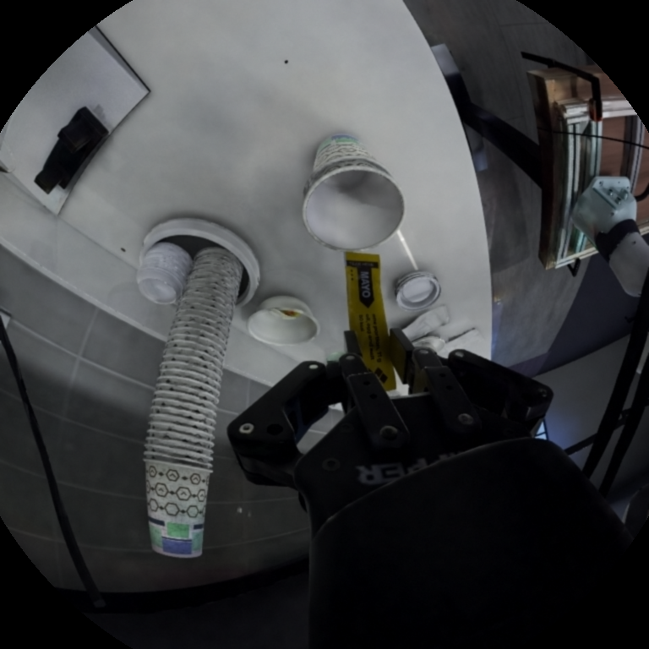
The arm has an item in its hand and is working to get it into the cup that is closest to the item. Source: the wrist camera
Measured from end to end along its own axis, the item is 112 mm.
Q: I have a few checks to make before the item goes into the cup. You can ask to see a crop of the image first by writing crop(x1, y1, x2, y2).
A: crop(250, 130, 520, 400)
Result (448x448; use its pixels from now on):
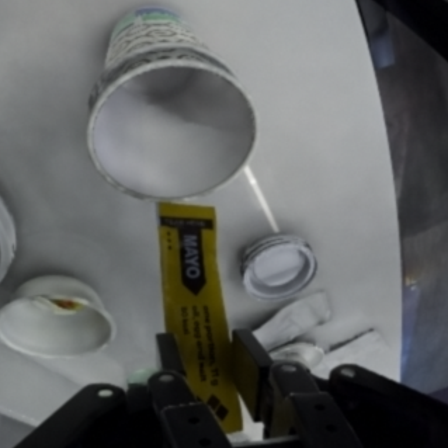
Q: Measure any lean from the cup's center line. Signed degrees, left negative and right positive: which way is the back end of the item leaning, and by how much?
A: -3°
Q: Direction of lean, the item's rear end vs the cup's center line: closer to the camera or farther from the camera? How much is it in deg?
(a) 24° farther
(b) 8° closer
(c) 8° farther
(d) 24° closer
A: c
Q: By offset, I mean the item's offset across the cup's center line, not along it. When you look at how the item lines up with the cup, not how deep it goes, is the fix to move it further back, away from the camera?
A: No
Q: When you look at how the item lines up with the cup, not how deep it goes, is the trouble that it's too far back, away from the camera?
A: Yes
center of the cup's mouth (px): (174, 139)
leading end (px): (185, 203)
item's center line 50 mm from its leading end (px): (196, 295)
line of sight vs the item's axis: 52°
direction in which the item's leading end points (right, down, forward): [-0.03, -0.92, 0.39]
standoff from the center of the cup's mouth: 31.7 mm
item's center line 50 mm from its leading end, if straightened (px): (200, 286)
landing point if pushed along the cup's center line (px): (177, 164)
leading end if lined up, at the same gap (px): (182, 177)
